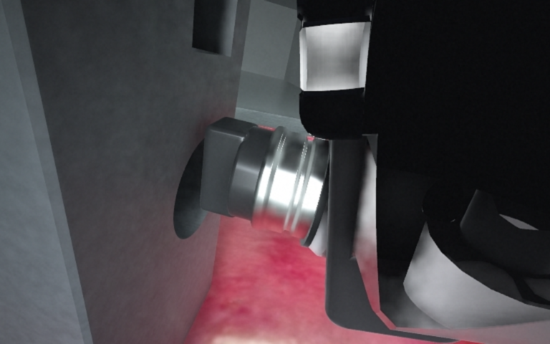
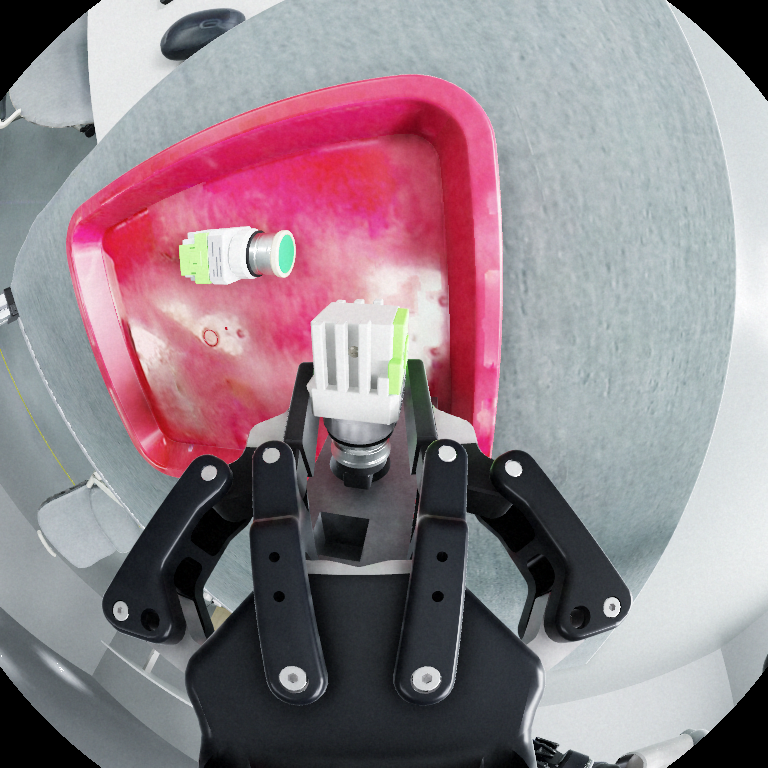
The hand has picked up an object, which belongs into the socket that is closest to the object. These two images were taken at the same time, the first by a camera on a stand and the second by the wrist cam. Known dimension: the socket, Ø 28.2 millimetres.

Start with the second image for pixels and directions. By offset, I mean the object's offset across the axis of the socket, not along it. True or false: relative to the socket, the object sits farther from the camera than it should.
False
